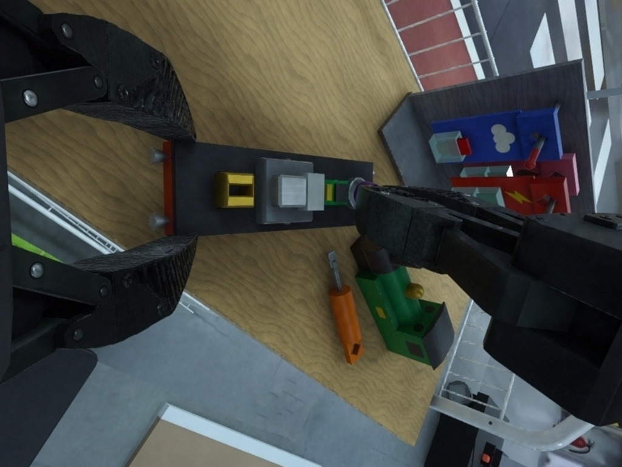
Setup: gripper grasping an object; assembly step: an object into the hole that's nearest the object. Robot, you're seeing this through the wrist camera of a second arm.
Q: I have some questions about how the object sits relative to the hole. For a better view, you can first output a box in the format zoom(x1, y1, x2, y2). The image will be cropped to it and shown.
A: zoom(310, 140, 410, 240)
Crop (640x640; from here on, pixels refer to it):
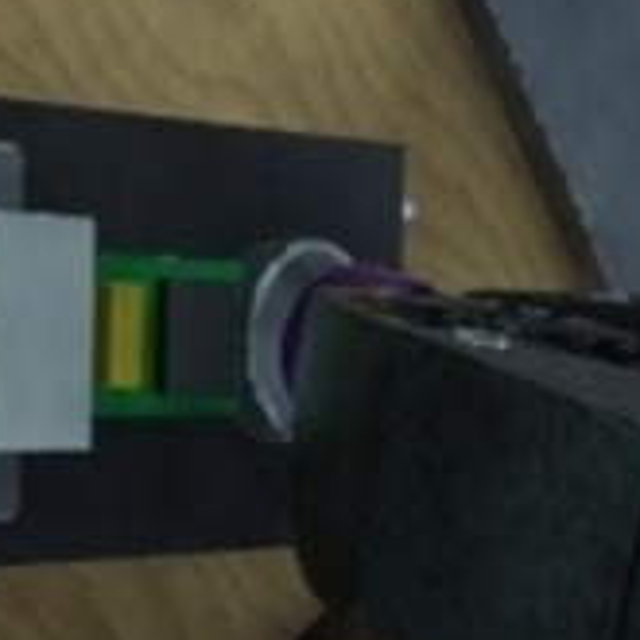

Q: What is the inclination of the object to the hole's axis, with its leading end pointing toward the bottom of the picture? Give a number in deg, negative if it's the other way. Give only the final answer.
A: -12

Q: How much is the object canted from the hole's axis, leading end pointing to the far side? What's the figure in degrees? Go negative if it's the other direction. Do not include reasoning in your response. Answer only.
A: 15

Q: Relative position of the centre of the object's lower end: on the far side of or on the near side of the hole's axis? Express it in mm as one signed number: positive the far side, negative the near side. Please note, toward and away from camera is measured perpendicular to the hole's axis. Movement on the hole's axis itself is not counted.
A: 0.3

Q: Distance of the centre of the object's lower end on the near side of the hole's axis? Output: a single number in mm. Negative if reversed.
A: -0.3

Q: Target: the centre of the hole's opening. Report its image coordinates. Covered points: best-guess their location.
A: (313, 341)

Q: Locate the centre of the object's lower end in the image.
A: (342, 342)

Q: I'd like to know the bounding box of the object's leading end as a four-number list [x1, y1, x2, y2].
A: [275, 262, 406, 420]

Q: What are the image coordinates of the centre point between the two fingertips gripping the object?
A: (378, 340)

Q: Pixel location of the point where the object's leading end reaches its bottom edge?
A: (330, 420)

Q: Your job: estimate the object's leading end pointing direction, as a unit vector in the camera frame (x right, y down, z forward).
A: [-0.48, -0.30, 0.82]

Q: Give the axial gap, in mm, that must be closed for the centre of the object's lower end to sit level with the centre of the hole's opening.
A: 3.8 mm

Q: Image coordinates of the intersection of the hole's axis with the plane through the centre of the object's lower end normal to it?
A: (340, 341)
